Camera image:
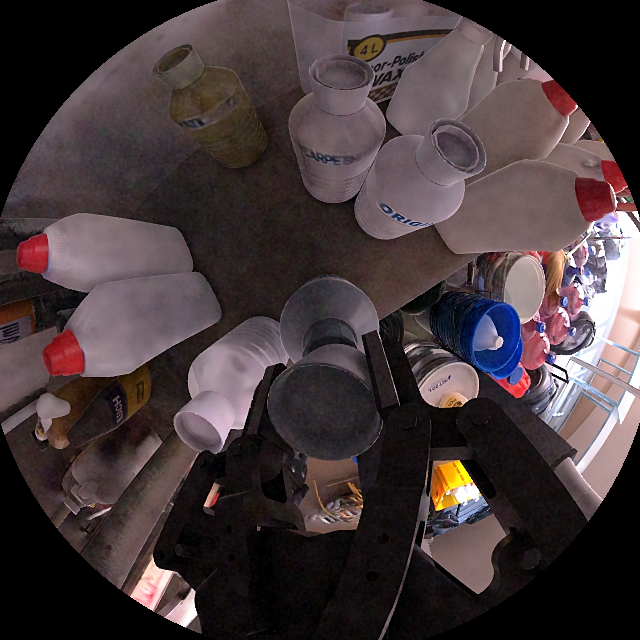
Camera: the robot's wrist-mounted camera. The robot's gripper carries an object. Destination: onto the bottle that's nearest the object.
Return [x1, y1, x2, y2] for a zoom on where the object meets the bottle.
[260, 300, 410, 450]
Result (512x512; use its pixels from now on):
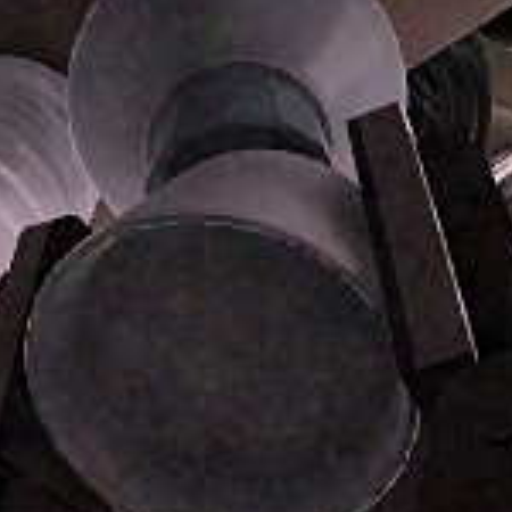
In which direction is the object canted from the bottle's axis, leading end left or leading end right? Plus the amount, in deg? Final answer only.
Right, 12 degrees
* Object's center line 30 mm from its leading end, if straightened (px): (279, 410)
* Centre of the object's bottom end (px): (266, 278)
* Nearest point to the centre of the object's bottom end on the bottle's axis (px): (248, 277)
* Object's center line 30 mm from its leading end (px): (217, 389)
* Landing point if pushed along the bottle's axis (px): (259, 211)
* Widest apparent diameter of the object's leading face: 268 px
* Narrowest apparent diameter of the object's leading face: 241 px
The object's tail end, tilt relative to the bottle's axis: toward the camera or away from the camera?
Toward
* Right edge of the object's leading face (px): (403, 275)
